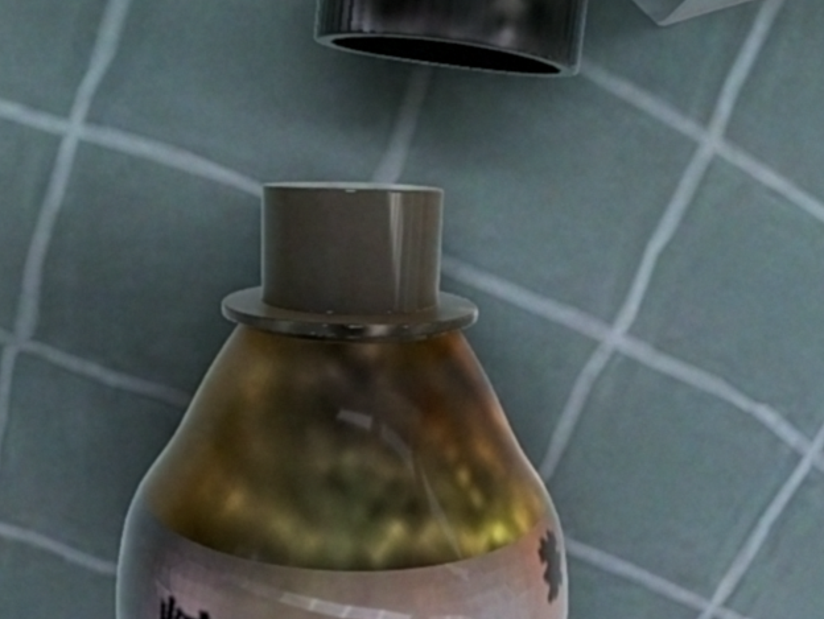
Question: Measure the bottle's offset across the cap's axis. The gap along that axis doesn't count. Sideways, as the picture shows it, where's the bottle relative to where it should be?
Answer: Too far left

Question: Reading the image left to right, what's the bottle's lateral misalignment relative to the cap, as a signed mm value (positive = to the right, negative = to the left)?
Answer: -9.5 mm

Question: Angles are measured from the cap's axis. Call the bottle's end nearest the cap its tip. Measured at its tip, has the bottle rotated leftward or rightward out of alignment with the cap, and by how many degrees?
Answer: Leftward, 4°
